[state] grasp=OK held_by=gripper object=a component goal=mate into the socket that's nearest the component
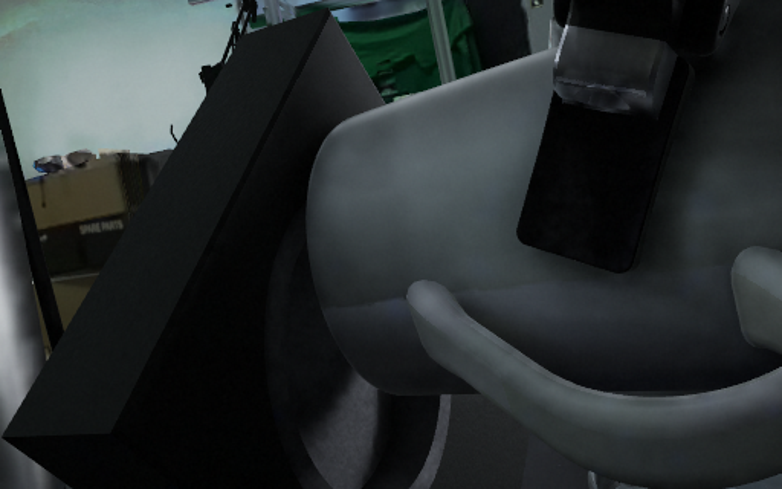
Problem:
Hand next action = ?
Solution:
Shift the component 24.7 mm toward the bottom of the picture and 4.3 mm to the near side. Then push it straight in.
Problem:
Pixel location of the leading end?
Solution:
(382, 255)
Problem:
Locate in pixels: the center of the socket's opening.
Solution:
(373, 354)
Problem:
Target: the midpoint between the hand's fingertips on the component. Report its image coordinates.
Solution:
(611, 293)
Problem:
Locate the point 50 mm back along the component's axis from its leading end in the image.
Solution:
(570, 224)
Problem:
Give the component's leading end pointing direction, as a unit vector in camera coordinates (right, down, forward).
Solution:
[-0.87, 0.15, 0.47]
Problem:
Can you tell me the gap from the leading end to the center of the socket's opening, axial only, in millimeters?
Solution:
3.4 mm
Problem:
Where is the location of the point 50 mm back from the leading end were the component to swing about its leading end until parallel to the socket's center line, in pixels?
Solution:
(569, 227)
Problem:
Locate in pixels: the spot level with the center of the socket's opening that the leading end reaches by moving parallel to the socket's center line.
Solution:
(371, 257)
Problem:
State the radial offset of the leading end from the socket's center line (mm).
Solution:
25.1 mm
